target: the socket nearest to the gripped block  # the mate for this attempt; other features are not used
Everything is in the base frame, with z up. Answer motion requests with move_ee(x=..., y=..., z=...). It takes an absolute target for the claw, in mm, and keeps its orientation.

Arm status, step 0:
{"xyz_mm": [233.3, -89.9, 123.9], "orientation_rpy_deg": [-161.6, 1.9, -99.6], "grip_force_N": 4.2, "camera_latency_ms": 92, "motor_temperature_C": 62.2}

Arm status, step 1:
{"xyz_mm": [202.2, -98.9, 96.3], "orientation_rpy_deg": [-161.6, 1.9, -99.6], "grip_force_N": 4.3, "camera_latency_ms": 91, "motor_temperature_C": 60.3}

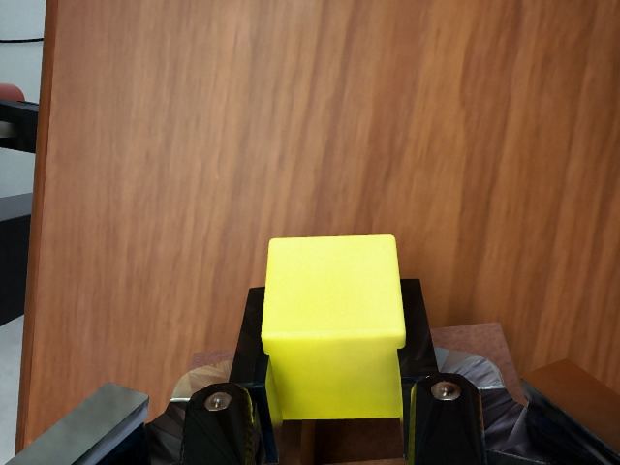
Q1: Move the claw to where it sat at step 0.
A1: move_ee(x=233.3, y=-89.9, z=123.9)
